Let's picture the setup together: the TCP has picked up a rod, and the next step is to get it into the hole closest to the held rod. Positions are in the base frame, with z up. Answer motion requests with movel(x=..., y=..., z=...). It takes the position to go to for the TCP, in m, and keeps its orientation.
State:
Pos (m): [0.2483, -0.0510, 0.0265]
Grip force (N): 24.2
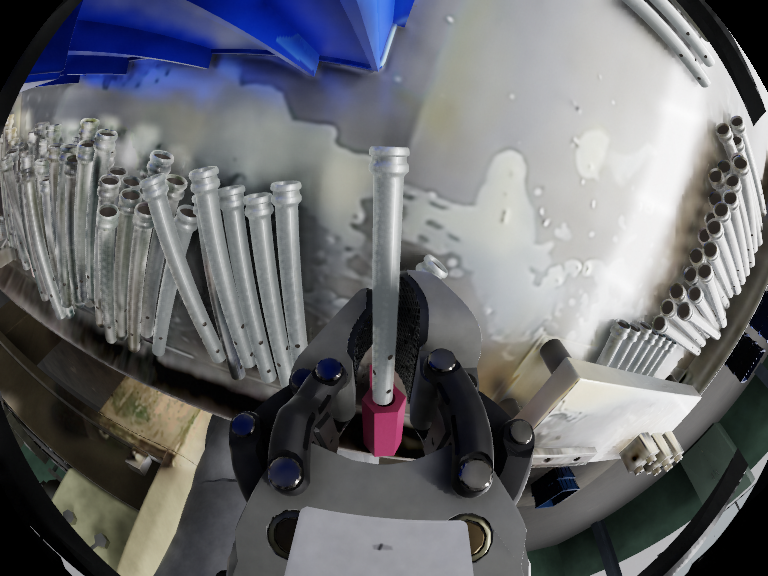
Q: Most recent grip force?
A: 24.2 N
